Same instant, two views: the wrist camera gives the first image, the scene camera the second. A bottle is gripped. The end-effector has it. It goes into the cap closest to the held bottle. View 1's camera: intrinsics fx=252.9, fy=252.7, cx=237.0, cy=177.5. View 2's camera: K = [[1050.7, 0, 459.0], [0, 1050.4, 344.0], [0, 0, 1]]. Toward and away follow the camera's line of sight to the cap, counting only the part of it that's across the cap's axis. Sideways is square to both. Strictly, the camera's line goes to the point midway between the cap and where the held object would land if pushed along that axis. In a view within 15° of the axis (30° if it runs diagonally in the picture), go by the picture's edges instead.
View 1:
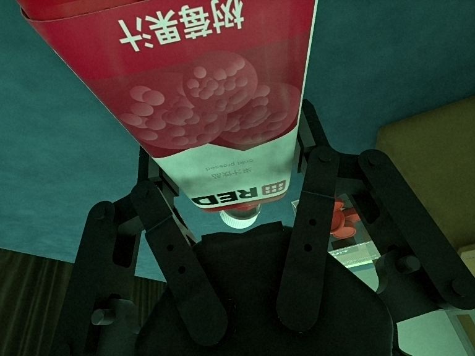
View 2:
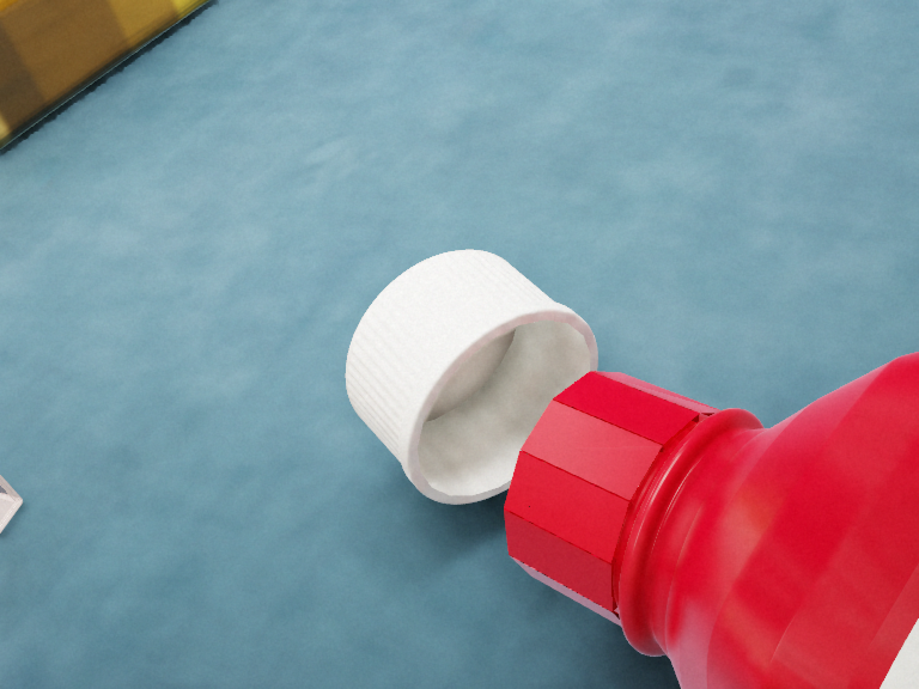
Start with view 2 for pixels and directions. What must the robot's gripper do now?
Tilt the bottle's rear end 17° down in the image, pivoting on its leading end. Move the bottle 1.5 mm away from the camera. Then slide it straight in.
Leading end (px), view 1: (244, 191)
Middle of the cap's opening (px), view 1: (241, 199)
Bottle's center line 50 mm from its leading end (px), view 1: (236, 164)
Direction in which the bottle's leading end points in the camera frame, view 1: [0.13, 0.40, 0.91]
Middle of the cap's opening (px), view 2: (508, 411)
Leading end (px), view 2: (576, 473)
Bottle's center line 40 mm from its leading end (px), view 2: (826, 589)
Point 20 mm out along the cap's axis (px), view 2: (586, 487)
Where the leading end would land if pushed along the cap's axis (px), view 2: (505, 405)
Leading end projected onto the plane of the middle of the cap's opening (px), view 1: (241, 201)
